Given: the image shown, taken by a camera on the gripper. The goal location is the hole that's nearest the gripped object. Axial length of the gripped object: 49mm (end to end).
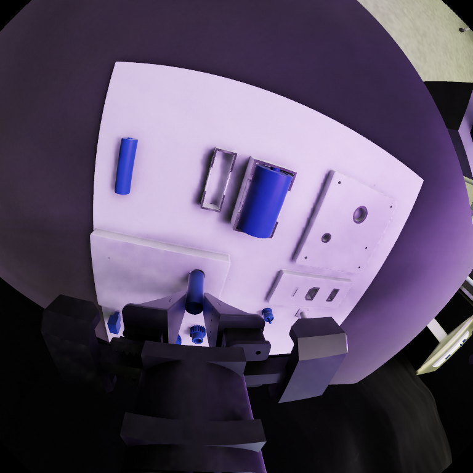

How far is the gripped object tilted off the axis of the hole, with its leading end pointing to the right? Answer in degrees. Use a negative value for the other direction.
1
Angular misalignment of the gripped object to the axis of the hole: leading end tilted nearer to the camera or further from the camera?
further
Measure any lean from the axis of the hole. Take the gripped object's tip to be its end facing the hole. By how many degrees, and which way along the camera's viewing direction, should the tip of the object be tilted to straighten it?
4° toward the camera
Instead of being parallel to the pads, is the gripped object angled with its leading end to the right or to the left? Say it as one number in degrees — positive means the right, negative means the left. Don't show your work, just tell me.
0
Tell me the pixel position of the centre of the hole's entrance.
(196, 275)
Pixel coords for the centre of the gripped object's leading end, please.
(196, 276)
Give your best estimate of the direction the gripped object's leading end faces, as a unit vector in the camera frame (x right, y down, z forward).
[-0.12, -0.41, 0.90]
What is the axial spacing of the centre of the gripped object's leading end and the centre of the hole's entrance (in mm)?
1.7
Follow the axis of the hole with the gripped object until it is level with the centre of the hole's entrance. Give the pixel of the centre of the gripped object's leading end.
(196, 275)
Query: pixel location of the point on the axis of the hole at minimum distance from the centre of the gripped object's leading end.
(196, 276)
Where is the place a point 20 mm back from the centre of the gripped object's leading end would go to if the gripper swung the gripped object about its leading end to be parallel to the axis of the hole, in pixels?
(195, 289)
